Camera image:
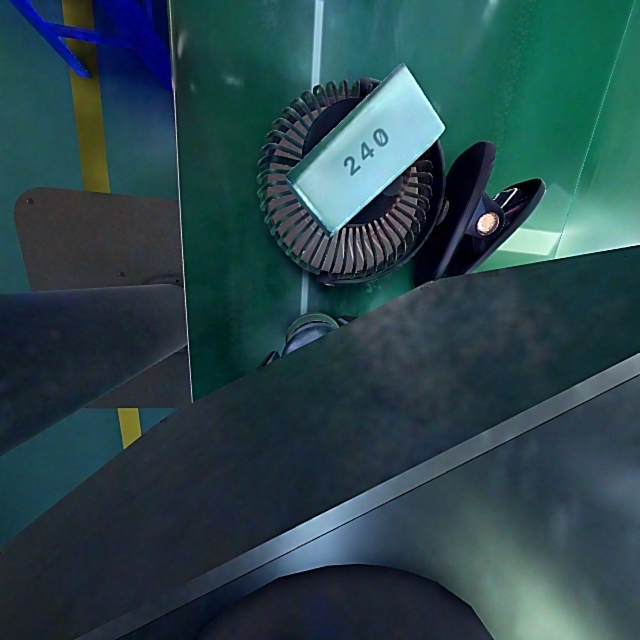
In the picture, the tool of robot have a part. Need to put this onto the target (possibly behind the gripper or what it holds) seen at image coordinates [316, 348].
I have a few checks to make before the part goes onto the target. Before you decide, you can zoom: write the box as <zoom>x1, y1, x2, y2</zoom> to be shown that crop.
<zoom>260, 290, 380, 410</zoom>
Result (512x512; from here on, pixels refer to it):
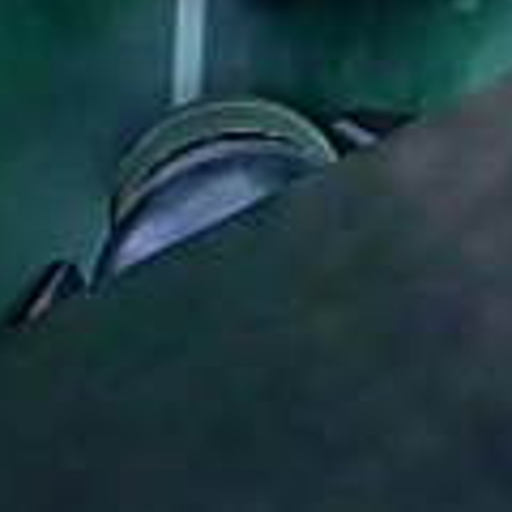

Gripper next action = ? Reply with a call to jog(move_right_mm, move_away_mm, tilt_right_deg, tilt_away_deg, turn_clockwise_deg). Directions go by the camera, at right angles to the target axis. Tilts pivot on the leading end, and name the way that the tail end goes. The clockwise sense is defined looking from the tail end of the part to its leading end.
jog(-0.6, -1.3, 1, 5, 0)

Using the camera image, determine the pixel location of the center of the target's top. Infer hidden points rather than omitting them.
(239, 249)

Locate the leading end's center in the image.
(249, 285)

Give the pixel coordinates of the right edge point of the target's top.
(362, 222)

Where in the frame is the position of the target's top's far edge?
(263, 363)

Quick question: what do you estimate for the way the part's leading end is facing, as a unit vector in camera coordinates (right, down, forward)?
[-0.06, -0.13, 0.99]

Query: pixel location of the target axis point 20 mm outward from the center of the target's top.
(246, 284)

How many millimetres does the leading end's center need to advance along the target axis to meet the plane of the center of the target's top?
Can't tell exactly from this far: about 14 to 35 mm. A closer look would settle it.

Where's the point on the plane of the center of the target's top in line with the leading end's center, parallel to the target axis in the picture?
(242, 254)
